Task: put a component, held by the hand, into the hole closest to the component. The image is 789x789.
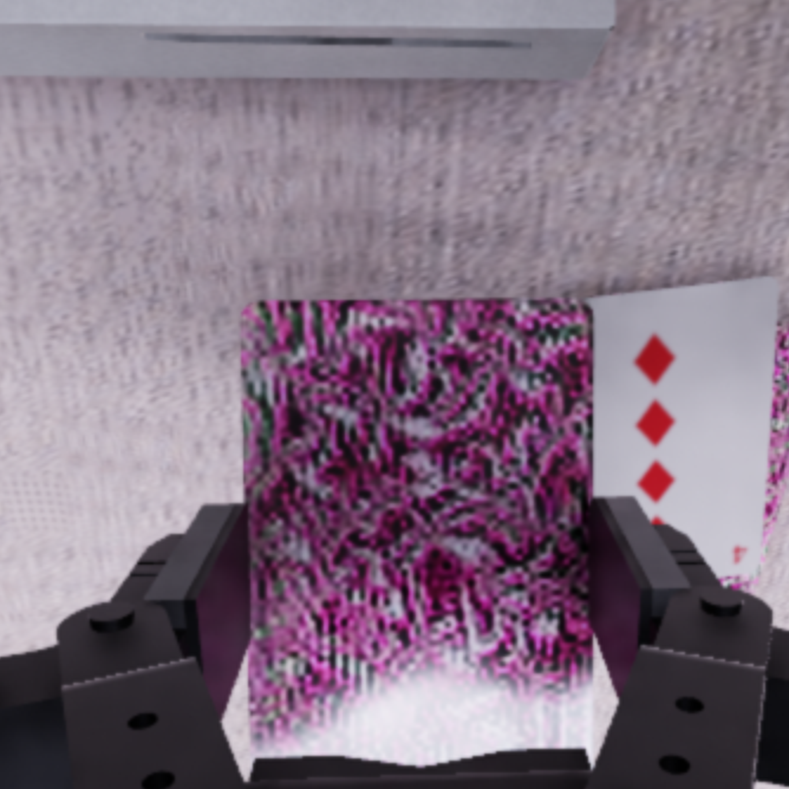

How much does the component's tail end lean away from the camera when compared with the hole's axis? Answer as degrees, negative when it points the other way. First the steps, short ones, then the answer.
If it were straight, the component would be seen about 85° from end-on
It's seen about 85° from end-on
Its tail end leans 85 - 85 = 0°
Final answer: 0
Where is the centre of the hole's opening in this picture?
(340, 41)
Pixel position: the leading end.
(418, 299)
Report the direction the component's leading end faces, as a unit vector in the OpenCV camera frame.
[-0.01, -1.00, -0.07]
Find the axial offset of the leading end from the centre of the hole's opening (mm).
39.3
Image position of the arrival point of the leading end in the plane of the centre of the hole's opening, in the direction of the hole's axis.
(415, 48)
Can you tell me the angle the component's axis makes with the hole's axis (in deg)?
0
